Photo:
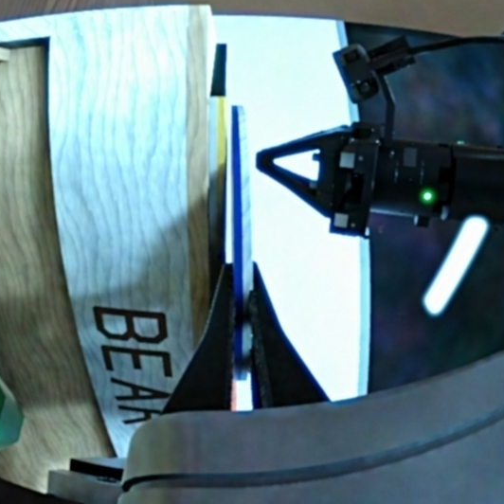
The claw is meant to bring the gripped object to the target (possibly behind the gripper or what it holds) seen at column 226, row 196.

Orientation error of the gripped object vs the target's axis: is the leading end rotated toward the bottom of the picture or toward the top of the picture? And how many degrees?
1 degree down
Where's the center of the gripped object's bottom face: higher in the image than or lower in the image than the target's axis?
lower
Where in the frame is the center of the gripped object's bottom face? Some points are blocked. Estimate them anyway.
(231, 243)
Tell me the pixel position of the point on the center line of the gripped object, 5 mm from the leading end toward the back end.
(241, 242)
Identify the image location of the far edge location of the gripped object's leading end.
(230, 236)
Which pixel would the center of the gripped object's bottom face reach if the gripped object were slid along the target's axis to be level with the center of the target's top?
(226, 243)
